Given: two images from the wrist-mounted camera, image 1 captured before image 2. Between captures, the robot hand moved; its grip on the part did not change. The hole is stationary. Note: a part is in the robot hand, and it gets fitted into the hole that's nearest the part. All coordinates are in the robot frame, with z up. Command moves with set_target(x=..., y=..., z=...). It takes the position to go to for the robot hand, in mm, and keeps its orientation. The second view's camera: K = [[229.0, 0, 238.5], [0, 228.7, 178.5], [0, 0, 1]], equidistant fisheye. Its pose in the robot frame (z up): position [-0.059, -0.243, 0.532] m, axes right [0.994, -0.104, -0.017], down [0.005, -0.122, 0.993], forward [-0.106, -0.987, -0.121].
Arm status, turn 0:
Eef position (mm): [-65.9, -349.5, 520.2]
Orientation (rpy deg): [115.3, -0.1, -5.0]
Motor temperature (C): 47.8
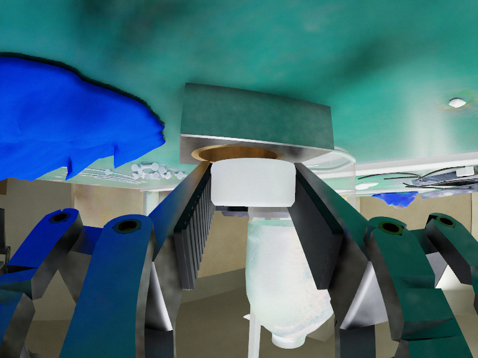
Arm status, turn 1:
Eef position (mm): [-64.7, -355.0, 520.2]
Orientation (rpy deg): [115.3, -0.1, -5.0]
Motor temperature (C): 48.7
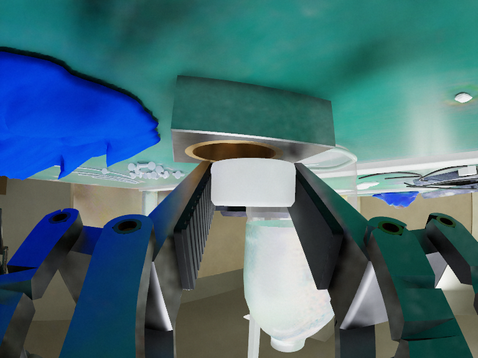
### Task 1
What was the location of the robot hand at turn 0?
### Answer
[-65.9, -349.5, 520.2]
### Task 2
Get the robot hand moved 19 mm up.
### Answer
set_target(x=-64.7, y=-355.0, z=539.2)
